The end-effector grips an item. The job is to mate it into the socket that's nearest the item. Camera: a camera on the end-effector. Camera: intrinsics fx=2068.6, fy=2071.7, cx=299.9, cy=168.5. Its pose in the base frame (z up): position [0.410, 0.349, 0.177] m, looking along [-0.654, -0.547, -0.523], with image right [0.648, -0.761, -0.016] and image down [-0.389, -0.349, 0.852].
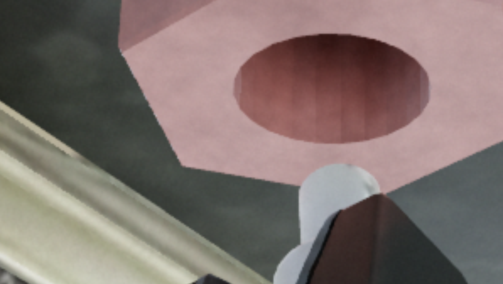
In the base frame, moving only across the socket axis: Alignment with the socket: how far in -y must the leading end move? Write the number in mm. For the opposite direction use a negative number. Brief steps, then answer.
Move right ≈ -0.7 mm, along [0.66, -0.75, 0.00]
Move away from the camera ≈ -3.6 mm, along [-0.75, -0.66, 0.00]
y: -0.7 × -0.75 + -3.6 × -0.66 = 2.9 mm
Final answer: -2.9
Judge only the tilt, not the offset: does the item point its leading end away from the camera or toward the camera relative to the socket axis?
away
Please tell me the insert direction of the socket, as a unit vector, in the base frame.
[0.00, 0.00, -1.00]
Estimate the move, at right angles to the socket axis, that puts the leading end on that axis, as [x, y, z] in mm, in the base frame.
[2.3, 2.9, 0.0]
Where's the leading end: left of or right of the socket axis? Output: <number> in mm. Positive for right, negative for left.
0.7
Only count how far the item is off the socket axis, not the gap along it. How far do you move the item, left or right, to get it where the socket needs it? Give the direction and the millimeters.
0.7 mm left
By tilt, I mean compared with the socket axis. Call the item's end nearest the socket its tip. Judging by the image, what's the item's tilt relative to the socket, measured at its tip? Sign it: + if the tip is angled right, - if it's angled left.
-3°
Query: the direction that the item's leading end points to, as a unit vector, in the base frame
[-0.26, -0.16, -0.95]
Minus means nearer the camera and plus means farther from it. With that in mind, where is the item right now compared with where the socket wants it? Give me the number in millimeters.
+3.6 mm
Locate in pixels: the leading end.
[339, 191]
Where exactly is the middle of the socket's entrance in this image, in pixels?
[332, 91]
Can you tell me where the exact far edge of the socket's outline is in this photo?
[331, 144]
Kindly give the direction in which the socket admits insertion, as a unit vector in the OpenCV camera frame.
[0.02, -0.85, 0.52]
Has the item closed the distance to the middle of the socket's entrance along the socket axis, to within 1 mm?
no
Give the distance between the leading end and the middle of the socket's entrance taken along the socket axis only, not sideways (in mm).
8.0 mm
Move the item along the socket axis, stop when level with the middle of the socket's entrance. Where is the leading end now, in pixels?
[339, 113]
